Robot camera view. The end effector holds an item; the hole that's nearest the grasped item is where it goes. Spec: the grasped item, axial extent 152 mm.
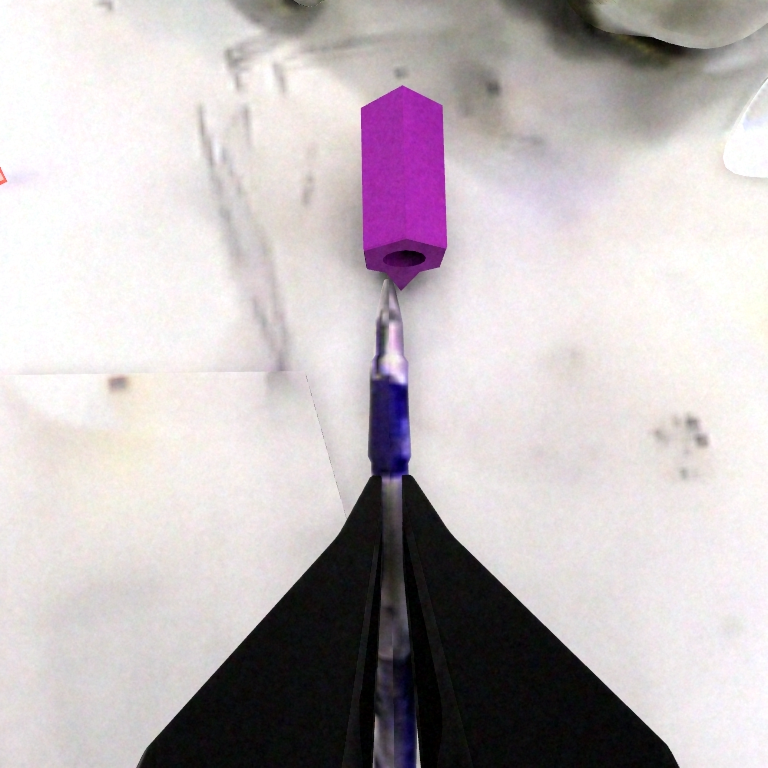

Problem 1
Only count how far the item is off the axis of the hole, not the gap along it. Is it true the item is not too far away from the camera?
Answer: No

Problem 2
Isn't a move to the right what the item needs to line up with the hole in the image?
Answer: Yes

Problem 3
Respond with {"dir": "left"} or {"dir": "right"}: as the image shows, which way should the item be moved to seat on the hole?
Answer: {"dir": "right"}

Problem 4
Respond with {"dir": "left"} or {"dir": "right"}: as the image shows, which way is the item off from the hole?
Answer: {"dir": "left"}
